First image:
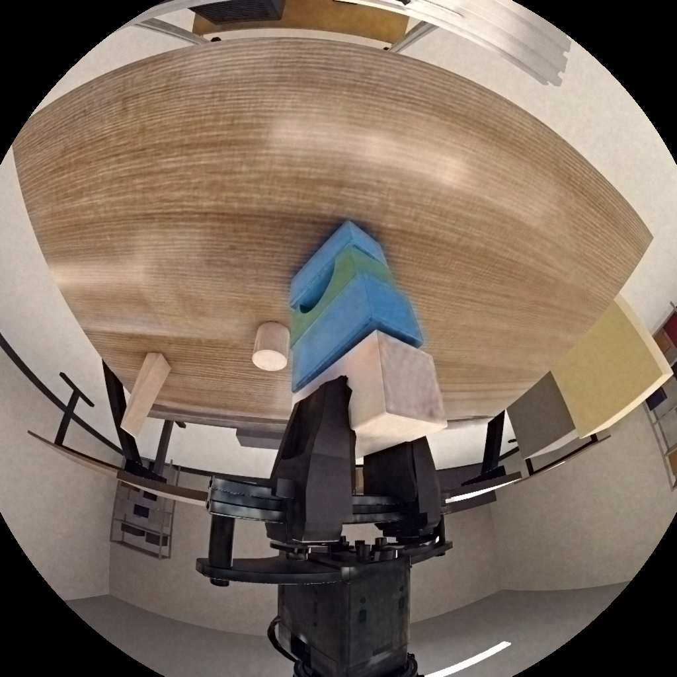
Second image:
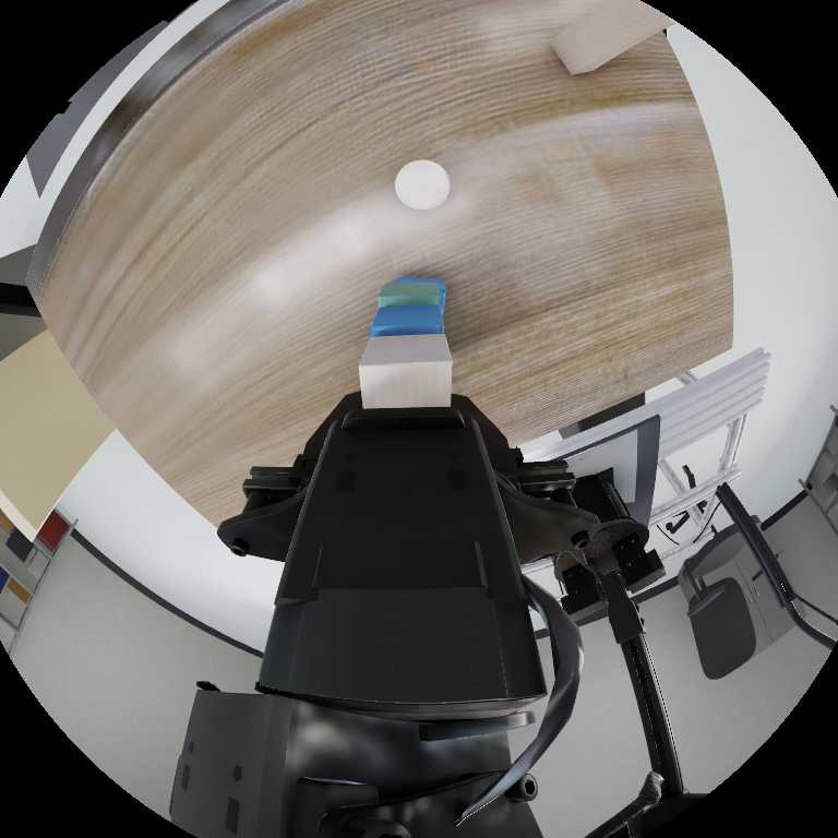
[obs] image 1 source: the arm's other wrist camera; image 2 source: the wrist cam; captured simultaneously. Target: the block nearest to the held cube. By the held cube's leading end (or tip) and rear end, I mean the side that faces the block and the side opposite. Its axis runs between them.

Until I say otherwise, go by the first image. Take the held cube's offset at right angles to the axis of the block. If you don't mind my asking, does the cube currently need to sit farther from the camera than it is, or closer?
farther
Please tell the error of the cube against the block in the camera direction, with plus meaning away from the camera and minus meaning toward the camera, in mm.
-2 mm
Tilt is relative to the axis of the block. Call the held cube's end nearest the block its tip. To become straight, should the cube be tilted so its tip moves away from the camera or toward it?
It should be tilted so its tip moves away from the camera.
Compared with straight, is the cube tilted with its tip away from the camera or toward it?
It's tilted with its tip toward the camera.
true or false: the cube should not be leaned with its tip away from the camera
false
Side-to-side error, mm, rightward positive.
1 mm
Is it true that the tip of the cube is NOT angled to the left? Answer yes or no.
yes
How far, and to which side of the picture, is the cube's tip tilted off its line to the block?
2° to the right
